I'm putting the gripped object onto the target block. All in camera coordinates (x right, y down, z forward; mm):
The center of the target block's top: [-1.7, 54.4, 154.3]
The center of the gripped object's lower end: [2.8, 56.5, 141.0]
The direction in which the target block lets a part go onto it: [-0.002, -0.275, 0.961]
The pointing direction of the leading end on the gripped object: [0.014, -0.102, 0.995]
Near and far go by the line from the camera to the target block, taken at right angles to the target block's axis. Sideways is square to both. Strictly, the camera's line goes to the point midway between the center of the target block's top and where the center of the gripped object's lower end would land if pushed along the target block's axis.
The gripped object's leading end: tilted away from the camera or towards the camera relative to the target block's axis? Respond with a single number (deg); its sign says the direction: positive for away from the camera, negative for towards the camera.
10.1
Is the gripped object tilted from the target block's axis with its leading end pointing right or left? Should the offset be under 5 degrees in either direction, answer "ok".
ok
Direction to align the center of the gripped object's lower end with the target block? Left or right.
Left
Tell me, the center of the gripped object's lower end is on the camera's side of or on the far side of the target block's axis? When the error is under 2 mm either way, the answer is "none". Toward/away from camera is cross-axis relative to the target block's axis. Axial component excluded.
none
